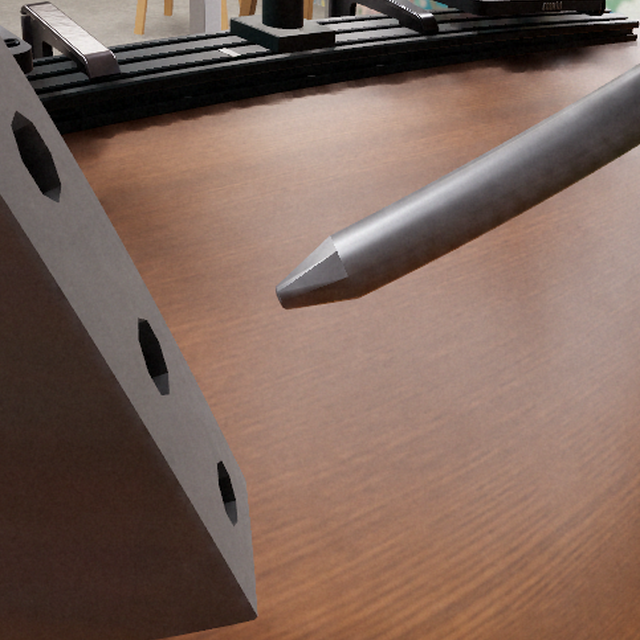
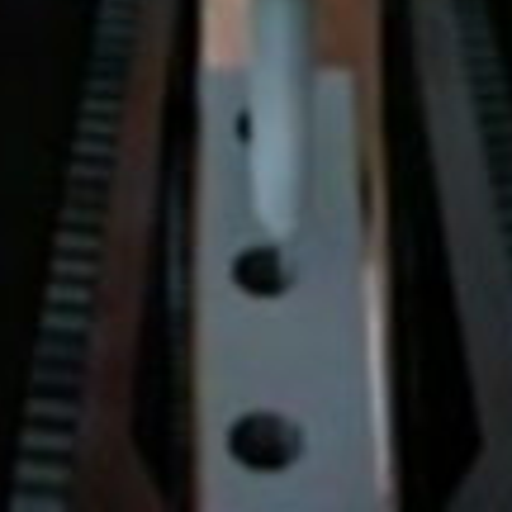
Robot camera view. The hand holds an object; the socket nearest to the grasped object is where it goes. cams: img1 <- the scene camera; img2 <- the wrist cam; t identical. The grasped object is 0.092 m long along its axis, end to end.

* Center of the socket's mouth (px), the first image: x=154, y=356
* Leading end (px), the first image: x=279, y=299
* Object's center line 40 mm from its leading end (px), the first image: x=608, y=123
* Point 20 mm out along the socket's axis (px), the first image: x=323, y=295
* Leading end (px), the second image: x=283, y=230
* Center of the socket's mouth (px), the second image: x=265, y=271
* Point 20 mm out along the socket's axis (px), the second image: x=263, y=188
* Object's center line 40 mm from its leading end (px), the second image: x=283, y=46
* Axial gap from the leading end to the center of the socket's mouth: 15.5 mm
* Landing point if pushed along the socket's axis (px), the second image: x=283, y=292
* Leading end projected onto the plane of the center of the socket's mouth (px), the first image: x=142, y=348

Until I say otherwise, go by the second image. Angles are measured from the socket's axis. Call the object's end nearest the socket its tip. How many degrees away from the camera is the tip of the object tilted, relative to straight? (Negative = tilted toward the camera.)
6°

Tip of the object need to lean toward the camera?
Yes

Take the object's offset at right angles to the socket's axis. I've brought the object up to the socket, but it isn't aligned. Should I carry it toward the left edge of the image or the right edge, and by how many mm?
The left edge, 2.3 mm

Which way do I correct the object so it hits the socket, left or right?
left

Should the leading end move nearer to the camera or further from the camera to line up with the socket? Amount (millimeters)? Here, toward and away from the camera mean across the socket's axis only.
Further, 3.5 mm

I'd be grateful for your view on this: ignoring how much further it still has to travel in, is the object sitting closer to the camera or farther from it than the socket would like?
closer

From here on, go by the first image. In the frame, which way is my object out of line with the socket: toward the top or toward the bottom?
top
